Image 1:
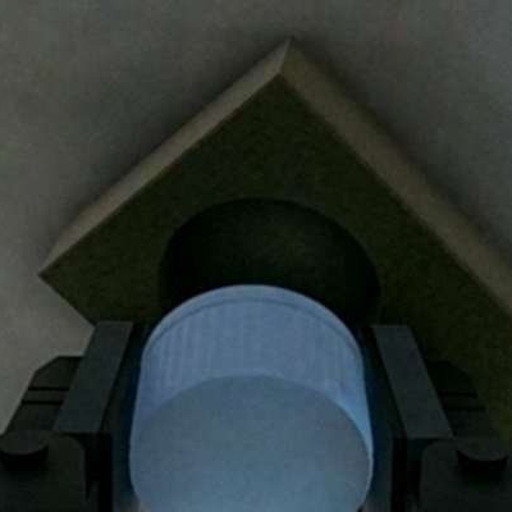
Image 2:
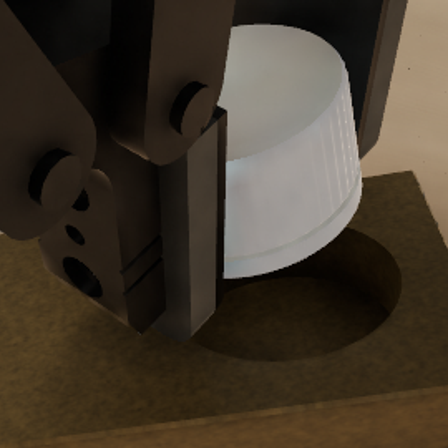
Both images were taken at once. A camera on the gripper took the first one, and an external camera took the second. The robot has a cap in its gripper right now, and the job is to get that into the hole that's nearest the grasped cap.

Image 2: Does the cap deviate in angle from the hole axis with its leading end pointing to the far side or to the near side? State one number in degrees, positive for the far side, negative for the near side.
6
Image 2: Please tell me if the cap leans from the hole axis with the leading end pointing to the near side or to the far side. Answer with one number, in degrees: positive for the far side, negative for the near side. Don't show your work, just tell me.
6
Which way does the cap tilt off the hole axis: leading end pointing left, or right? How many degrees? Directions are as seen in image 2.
5° right
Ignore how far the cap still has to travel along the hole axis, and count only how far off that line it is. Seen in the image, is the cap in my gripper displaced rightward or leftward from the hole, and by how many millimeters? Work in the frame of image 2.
Leftward, 4 mm
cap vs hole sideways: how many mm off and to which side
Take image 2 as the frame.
4 mm, left
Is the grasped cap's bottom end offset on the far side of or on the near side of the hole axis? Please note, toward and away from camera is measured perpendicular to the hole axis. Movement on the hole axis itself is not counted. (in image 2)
far side
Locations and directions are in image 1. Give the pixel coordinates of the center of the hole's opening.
(267, 296)
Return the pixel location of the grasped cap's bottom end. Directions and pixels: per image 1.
(251, 378)
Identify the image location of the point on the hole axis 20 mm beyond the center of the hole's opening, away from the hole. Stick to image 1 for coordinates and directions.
(245, 385)
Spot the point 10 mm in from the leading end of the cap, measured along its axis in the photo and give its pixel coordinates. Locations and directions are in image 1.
(251, 428)
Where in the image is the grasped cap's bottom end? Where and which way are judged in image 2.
(246, 200)
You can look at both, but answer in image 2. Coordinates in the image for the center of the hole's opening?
(281, 285)
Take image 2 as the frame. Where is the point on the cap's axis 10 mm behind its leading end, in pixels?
(233, 140)
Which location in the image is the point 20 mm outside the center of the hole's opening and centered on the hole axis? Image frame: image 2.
(272, 160)
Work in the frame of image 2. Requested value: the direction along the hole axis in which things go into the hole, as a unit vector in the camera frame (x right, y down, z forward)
[0.18, 0.73, 0.66]
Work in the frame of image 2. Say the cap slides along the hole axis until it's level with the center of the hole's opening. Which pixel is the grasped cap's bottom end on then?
(253, 272)
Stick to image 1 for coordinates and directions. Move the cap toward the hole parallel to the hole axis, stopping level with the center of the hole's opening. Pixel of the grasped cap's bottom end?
(264, 326)
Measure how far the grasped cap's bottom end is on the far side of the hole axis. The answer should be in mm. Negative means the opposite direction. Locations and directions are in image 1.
5
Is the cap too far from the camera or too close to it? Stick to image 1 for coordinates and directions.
Too far from the camera, by 5 mm.
